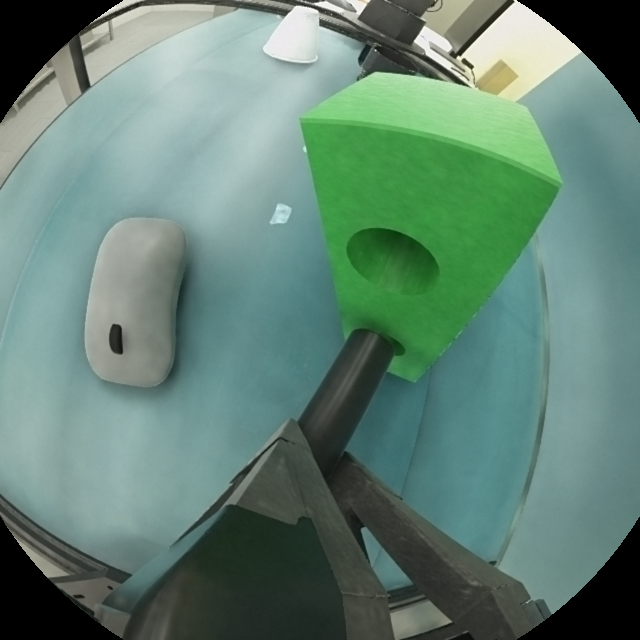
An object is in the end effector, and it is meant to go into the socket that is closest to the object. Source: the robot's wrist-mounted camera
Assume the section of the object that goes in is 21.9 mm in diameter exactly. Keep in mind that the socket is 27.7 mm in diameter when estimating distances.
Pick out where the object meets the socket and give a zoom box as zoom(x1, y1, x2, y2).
zoom(300, 290, 520, 510)
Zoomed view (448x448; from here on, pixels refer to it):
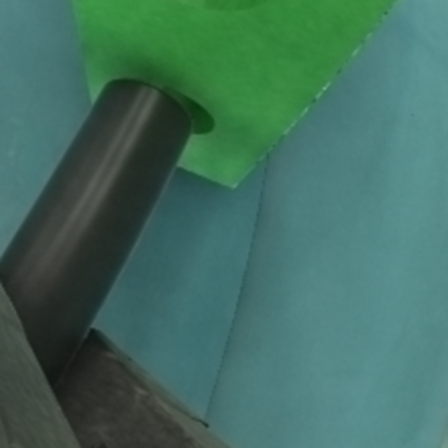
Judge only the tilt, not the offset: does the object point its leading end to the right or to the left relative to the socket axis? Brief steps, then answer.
Leading end at [148, 108]
30 mm back along its center line: [82, 228]
If it were straight, that would be at [89, 234]
The difference has a component of 8.3 px to the left
At about 4.96 px/mm, that's 8.3 / 4.96 = 1.7 mm
Its back end leans asin(1.7 / 30) = 3° that way, so its leading end points to the right
=> Right
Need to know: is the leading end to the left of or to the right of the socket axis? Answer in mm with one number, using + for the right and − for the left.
-2.8
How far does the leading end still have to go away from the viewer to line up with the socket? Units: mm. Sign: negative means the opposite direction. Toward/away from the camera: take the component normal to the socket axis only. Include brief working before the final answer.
Leading end at [148, 108], socket at [162, 107]
Gap along the axis ≈ 6.1 mm
Pushed straight in, it lands at [158, 84]
Its miss has a component of 19.5 px toward the viewer
Scale that way ≈ 1.52 px/mm
Offset = 19.5 / 1.52 = 12.8 mm
=> 12.8
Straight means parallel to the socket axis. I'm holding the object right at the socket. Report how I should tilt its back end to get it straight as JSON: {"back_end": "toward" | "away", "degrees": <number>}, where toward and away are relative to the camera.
{"back_end": "away", "degrees": 7}
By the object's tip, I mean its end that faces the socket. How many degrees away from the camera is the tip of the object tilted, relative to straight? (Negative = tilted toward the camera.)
7°
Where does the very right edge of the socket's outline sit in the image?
[213, 129]
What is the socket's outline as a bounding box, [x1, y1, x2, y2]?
[110, 77, 215, 134]
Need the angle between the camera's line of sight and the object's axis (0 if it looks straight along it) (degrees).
64 deg
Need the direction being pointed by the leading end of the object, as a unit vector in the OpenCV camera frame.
[0.50, -0.76, 0.42]
